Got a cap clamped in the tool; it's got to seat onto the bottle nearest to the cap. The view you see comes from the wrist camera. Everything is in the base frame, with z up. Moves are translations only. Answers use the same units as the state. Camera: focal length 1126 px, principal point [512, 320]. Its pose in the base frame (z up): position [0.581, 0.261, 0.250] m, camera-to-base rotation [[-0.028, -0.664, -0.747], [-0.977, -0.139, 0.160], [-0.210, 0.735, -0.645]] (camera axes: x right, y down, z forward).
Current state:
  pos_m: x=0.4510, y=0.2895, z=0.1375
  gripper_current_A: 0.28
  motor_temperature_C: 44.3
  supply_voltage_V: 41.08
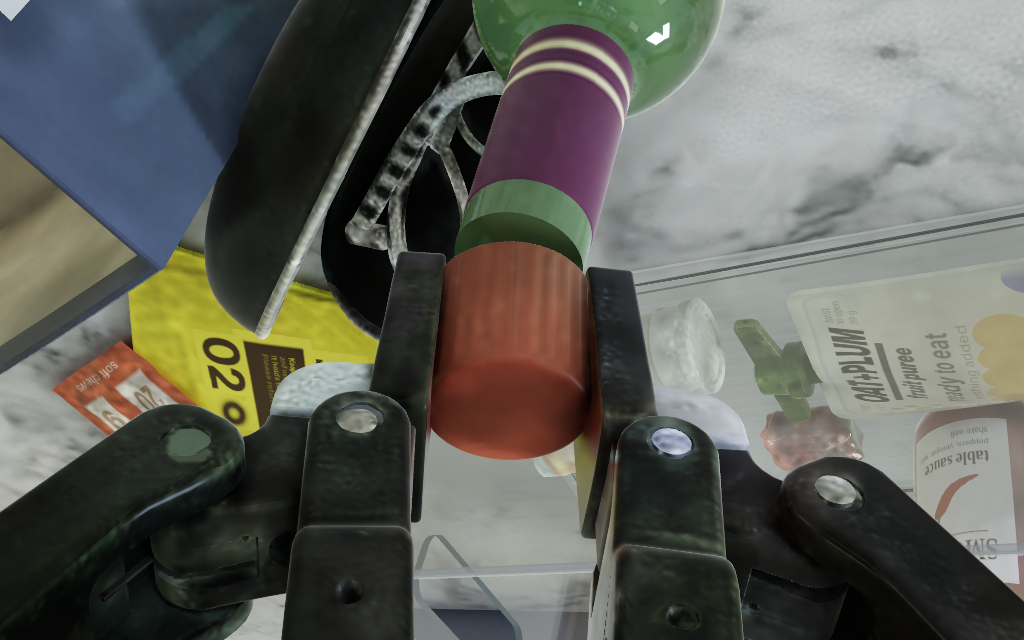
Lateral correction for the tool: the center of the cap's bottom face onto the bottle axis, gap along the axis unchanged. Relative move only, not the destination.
x=-0.0016, y=0.0011, z=0.0000
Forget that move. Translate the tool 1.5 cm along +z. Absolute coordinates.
x=0.4510, y=0.2895, z=0.1525
